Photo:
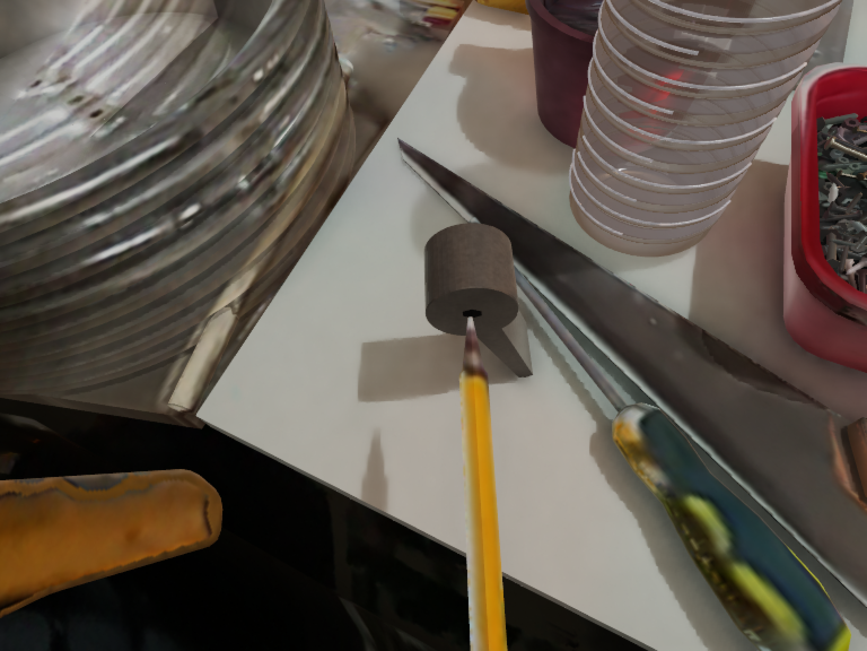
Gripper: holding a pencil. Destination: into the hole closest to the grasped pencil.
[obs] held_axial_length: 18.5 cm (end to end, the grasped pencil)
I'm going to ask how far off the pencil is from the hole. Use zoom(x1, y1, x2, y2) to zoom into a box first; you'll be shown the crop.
zoom(370, 190, 550, 370)
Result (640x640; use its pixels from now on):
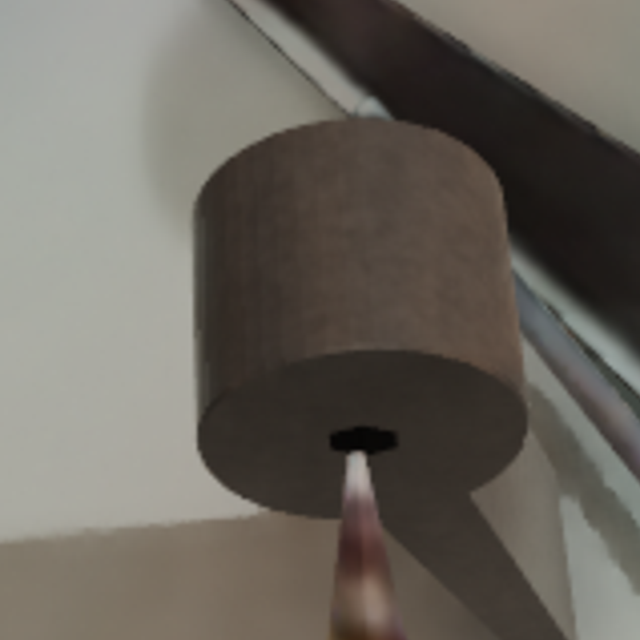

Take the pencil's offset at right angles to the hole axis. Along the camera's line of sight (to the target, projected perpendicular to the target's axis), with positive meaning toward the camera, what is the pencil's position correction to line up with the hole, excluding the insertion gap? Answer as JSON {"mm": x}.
{"mm": -20.6}

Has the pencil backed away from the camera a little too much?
No

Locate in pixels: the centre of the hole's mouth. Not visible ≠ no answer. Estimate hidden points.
(363,440)

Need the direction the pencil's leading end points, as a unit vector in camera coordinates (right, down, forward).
[-0.02, -0.87, 0.50]

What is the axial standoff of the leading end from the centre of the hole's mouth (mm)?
14.0

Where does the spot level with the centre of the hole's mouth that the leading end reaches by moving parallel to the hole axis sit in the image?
(348,344)
